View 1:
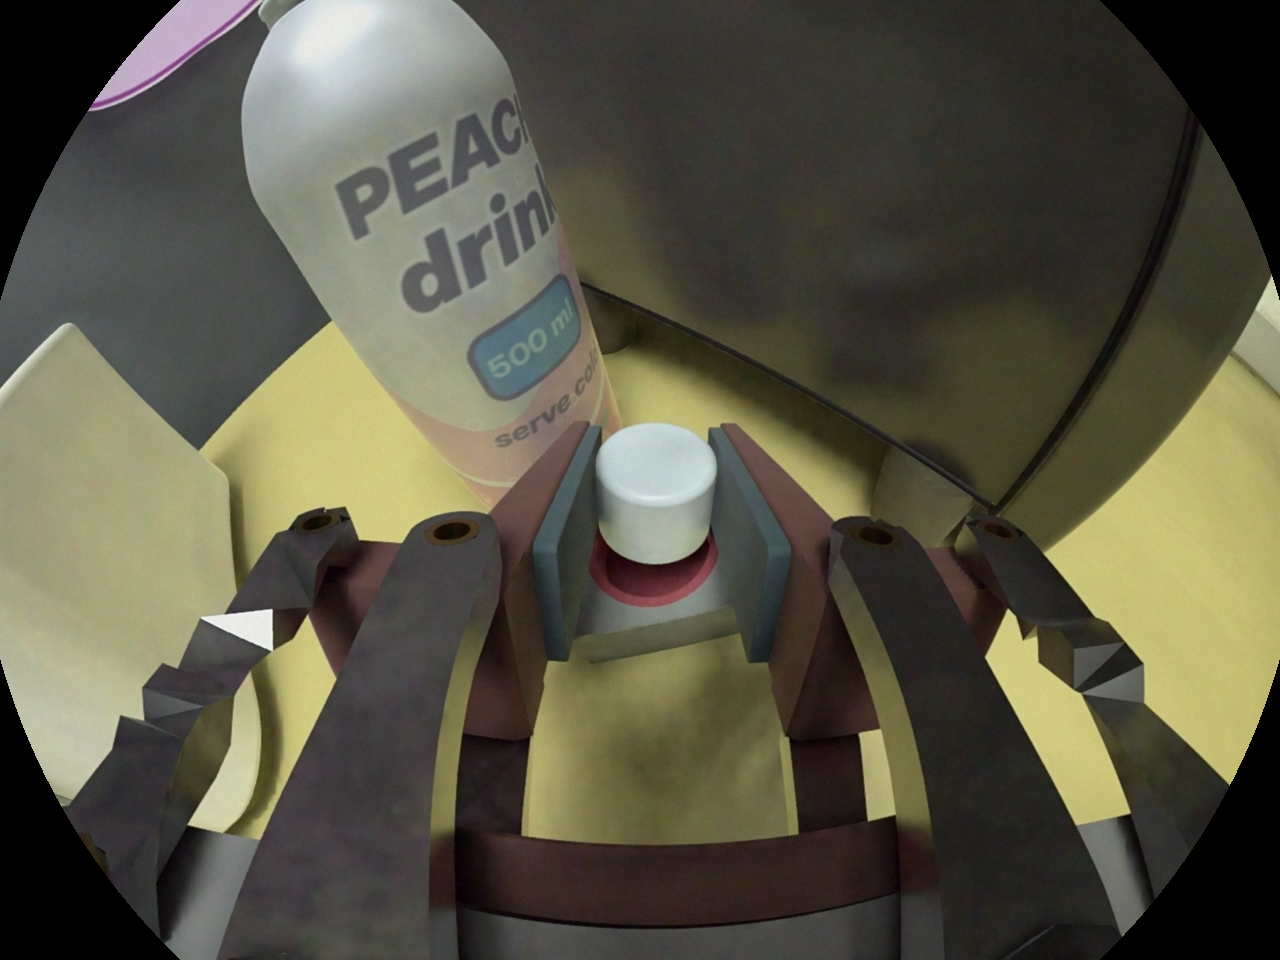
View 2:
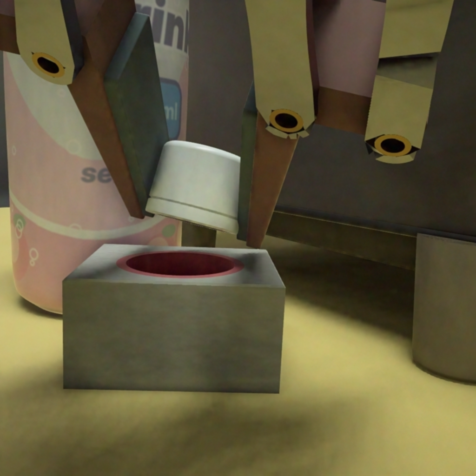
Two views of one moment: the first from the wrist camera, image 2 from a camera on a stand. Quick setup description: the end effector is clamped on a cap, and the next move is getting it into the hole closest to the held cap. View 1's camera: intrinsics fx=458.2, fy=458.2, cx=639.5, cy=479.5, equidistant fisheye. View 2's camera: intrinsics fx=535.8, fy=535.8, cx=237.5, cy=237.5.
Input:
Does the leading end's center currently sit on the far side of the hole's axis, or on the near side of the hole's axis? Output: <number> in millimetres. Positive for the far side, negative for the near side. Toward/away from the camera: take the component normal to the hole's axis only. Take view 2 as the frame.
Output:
-0.6

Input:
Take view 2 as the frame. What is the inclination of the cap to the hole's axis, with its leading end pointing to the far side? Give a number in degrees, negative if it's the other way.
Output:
-9

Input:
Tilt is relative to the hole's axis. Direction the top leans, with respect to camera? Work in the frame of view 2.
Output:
Away from the camera.

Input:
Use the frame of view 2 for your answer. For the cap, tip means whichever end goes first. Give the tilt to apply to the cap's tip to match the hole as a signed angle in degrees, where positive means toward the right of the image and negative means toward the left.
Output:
+13°

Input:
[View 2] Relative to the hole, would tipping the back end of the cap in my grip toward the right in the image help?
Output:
No
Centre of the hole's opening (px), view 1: (651,541)
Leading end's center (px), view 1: (654,519)
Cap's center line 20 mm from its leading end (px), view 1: (656,456)
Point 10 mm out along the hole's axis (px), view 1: (644,523)
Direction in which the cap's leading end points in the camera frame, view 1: [0.00, 0.72, 0.70]
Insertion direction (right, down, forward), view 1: [0.19, 0.56, 0.81]
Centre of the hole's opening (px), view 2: (181,262)
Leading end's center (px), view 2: (191,222)
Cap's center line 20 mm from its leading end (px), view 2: (209,153)
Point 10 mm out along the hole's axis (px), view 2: (182,228)
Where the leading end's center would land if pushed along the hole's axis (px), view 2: (190,263)
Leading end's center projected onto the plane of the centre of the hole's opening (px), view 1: (661,541)
